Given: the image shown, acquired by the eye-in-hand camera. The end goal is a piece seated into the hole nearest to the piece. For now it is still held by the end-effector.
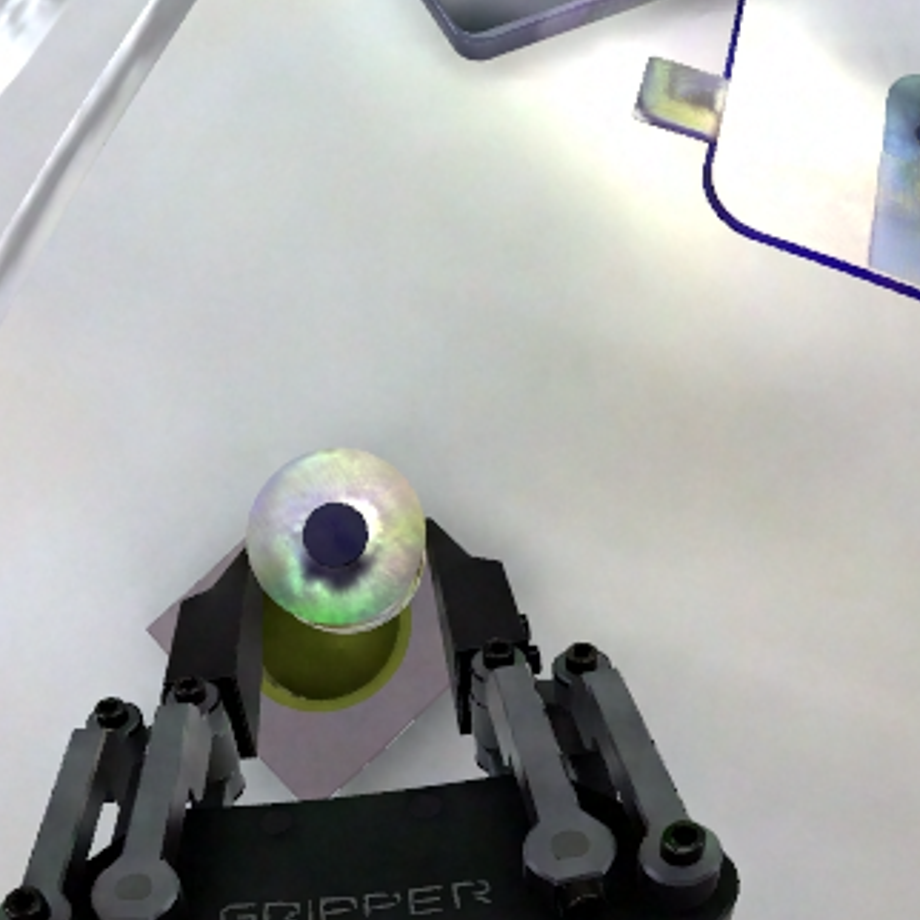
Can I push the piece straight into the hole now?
Not yet. Move the piece 10 mm left and 13 mm down in the image. Then guide it straight in.
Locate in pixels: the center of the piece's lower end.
(346, 555)
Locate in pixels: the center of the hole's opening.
(319, 621)
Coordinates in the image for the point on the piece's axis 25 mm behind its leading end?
(336, 537)
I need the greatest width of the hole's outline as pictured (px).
159 px
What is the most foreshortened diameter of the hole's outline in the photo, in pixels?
155 px
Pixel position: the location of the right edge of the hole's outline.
(399, 619)
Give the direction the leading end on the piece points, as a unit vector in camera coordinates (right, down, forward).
[0.12, 0.40, 0.91]
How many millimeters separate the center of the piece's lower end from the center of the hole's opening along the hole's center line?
Can't tell exactly from nearly end-on: roughly 19 to 44 mm. A side view would help.
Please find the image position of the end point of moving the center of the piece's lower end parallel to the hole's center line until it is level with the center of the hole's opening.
(355, 570)
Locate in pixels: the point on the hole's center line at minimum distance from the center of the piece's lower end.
(305, 611)
